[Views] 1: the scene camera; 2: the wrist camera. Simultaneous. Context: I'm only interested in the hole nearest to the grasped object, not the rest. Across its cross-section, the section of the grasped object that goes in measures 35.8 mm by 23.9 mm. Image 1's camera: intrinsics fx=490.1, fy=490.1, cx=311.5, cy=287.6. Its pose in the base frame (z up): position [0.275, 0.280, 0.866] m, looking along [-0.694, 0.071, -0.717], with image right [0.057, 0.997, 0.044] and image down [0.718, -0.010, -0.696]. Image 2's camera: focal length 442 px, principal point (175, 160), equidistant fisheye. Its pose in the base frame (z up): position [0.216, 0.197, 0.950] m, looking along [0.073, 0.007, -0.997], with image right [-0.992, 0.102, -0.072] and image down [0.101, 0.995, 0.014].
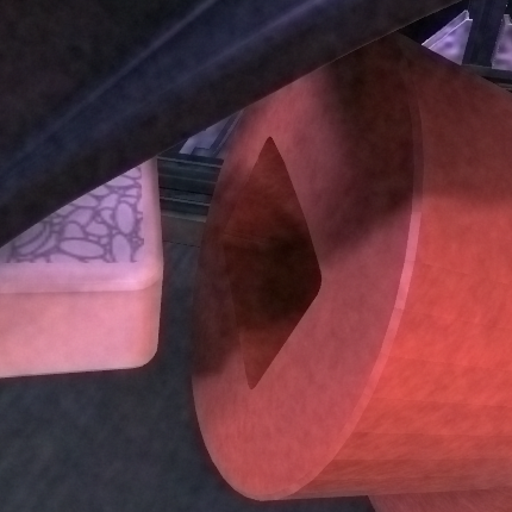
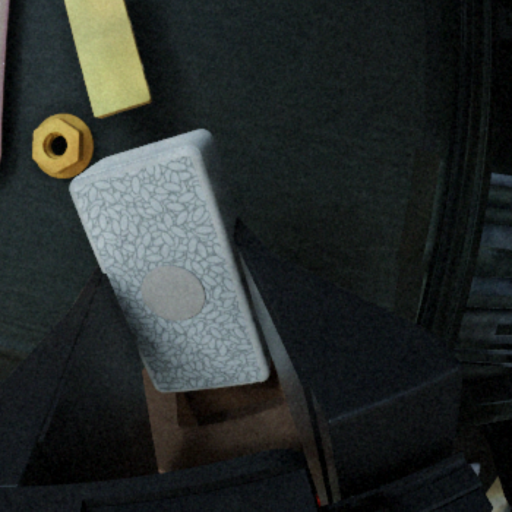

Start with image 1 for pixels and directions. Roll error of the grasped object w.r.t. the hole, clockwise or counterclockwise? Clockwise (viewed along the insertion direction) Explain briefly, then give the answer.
Across its leading end, its midline runs from (150, 134) to (163, 326)
Matched to the hole, that would run from (149, 153) to (164, 309)
So it's rolled about 12° clockwise
So: Clockwise
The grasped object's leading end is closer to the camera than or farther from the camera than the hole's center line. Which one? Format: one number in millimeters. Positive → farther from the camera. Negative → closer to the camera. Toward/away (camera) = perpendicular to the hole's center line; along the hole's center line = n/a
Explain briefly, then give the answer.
Image 1: leading end at (155, 218), hole at (261, 252)
Image 2: leading end at (217, 366), hole at (227, 390)
Let g be the gap along the axis, d the offset away from image 1's camera, and s the offset downward in image 1
s ≈ -1.6 mm
In image 1 it looks 15.3 mm out along the axis: 0.93 g + 0.38 d = 15.3
In image 2 it looks 0.0 mm across the axis (right is positive): 0.89 d - 0.45 s = 0.0
Solving: g = 16.8 mm, d = -0.8 mm
So: -0.8
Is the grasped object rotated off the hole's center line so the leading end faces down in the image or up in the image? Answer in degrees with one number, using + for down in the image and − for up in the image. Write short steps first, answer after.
Leading end at (155, 218)
10 mm back along its center line: (77, 216)
If it were straight, that would be at (78, 200)
The difference has a component of 15.8 px down in the image
At about 7.61 px/mm, that's 15.8 / 7.61 = 2.1 mm
Its tail end leans asin(2.1 / 10) = 12° that way, so its leading end points up in the image
So: -12
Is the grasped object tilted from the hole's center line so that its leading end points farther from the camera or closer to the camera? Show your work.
If it were straight, the grasped object would be seen about 80° from end-on
It's seen about 87° from end-on
Its tail end leans 87 - 80 = 7° farther from the camera, so its leading end points closer to the camera
So: Closer
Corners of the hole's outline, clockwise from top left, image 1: (271, 128), (327, 279), (249, 395), (221, 237)
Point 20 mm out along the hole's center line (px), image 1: (130, 224)
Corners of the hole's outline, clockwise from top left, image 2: (174, 374), (272, 350), (287, 405), (178, 431)
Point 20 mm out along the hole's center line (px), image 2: (213, 357)
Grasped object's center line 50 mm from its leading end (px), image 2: (165, 226)
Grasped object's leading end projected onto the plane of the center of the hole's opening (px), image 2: (229, 394)
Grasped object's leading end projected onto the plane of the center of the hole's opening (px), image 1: (265, 243)
